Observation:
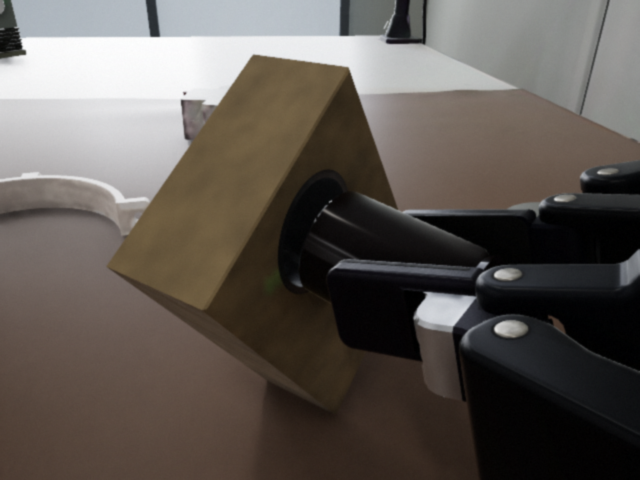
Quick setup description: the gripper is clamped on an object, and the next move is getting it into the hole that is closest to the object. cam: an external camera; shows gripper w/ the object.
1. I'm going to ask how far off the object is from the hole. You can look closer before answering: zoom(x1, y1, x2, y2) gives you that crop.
zoom(230, 110, 460, 340)
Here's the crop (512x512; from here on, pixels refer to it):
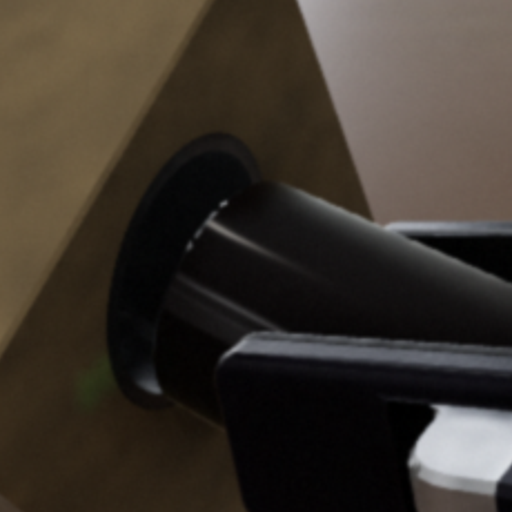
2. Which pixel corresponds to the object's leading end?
[224, 290]
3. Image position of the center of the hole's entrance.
[193, 273]
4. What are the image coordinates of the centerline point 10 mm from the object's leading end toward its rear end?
[291, 324]
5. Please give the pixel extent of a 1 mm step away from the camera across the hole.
3.9
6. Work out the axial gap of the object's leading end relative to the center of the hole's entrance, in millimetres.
3.3 mm
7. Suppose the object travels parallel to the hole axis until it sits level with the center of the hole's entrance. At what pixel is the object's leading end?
[202, 283]
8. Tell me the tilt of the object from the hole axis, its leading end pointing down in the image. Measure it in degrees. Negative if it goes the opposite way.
-8
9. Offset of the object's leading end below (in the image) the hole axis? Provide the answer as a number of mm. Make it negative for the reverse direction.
+0.8
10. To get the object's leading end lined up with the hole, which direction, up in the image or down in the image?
Up
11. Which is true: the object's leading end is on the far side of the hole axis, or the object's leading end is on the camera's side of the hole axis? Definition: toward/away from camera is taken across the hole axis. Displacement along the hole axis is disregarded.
Far side
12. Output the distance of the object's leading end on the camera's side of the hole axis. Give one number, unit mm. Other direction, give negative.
-3.2
